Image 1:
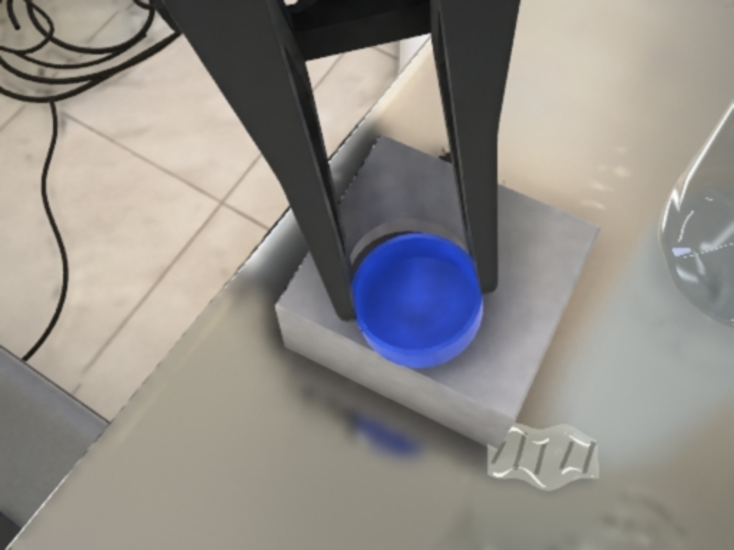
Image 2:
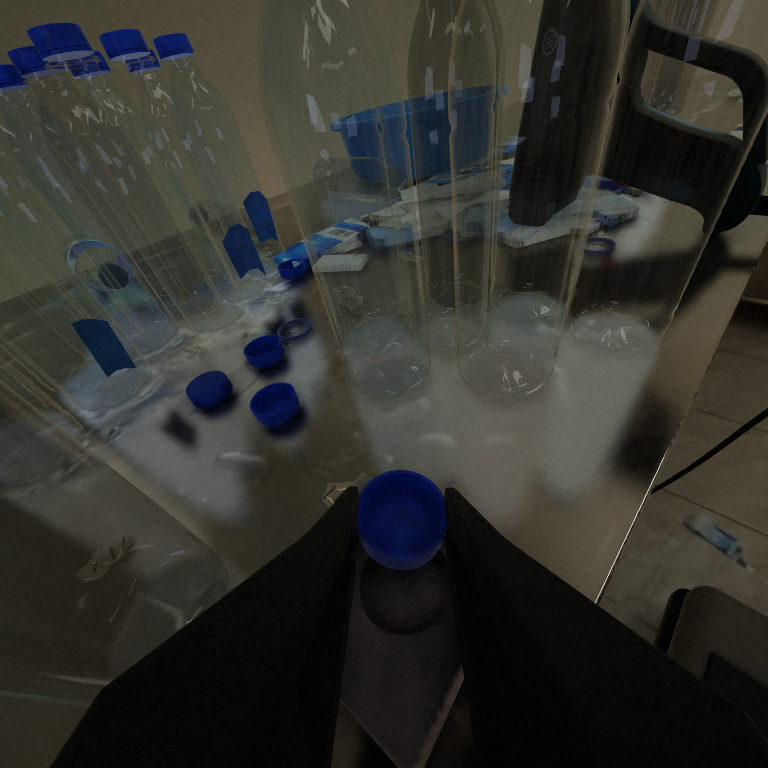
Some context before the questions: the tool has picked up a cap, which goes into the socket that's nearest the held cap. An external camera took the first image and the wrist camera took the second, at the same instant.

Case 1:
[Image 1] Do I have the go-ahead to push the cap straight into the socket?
Not yet. Tilt the cap's back end 8° right and 2° away from the camera, pivoting on its leading end. Move the cap 3 mm left and 13 mm away from the camera. Then guide it straight in.
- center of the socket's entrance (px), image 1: (410, 274)
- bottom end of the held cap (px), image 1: (420, 310)
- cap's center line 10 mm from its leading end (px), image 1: (416, 293)
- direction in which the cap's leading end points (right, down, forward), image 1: [0.15, 0.41, 0.90]
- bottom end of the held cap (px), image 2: (400, 525)
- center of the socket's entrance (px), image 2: (403, 575)
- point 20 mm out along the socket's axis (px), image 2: (394, 551)
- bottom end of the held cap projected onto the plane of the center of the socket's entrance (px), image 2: (403, 534)
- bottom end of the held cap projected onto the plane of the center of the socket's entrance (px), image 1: (418, 322)
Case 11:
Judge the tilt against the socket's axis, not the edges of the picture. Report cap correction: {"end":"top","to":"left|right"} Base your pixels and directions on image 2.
{"end":"top","to":"left"}
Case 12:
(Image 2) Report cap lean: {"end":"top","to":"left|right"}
{"end":"top","to":"right"}
